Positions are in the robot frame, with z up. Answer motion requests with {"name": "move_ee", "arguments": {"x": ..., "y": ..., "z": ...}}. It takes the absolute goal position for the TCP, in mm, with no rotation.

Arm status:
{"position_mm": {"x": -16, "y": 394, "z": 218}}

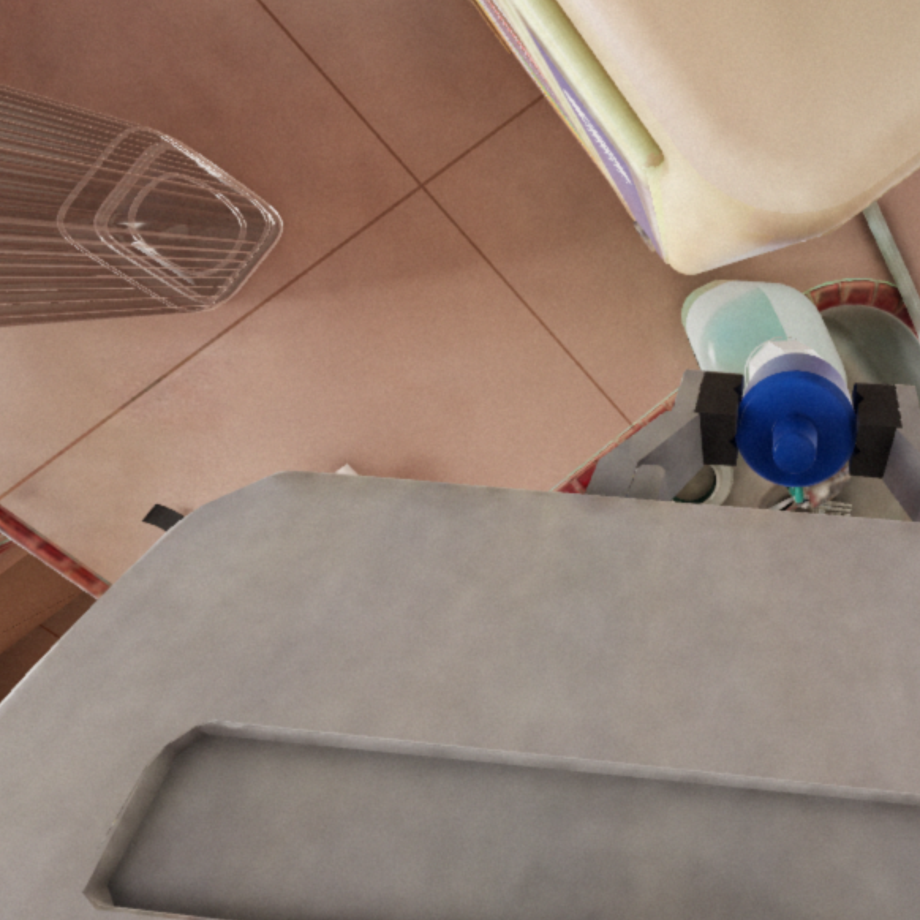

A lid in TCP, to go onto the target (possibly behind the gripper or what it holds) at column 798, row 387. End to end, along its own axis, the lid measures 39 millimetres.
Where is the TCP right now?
{"x": -16, "y": 394, "z": 218}
